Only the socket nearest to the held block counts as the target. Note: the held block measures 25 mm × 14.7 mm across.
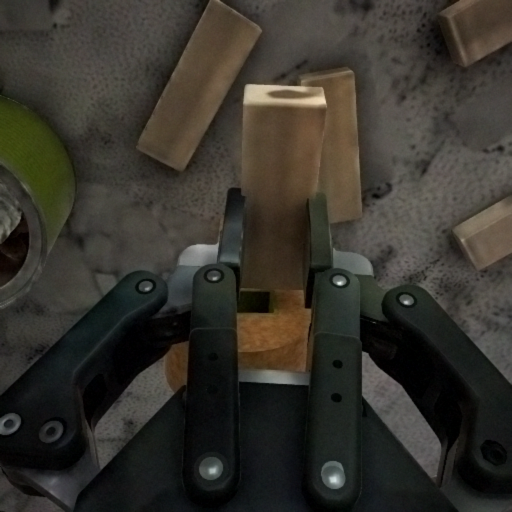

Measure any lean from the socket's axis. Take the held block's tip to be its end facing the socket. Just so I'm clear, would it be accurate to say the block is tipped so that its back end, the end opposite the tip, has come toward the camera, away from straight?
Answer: Yes

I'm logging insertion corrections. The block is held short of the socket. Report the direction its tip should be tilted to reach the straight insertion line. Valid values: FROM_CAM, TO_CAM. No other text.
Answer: TO_CAM

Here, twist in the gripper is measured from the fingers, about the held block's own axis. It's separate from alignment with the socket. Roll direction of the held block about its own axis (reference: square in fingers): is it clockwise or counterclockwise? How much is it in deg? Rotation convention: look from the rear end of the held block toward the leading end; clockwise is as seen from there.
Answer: Counterclockwise, 1.5°

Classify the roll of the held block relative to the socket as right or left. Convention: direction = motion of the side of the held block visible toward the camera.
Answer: Left

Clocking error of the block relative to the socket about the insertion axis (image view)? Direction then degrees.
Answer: CW 5.0 deg

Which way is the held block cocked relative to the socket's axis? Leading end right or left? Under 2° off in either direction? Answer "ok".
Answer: ok

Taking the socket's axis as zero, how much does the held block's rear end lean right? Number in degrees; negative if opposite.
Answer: -1.2

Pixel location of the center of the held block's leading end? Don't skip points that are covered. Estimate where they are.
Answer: (271, 277)

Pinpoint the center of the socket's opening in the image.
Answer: (240, 301)

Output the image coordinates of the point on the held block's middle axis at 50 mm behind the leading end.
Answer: (279, 167)

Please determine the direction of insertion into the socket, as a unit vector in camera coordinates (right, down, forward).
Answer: [-0.07, 0.87, 0.48]

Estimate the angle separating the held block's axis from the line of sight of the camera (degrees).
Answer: 47.9°

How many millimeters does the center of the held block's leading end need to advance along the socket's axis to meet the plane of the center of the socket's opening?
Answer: 12.6 mm

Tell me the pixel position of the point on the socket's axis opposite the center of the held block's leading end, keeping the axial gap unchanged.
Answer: (242, 275)

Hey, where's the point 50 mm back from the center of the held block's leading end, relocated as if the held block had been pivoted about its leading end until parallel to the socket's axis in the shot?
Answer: (282, 155)

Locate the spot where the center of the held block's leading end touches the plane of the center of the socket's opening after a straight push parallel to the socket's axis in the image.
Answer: (268, 303)
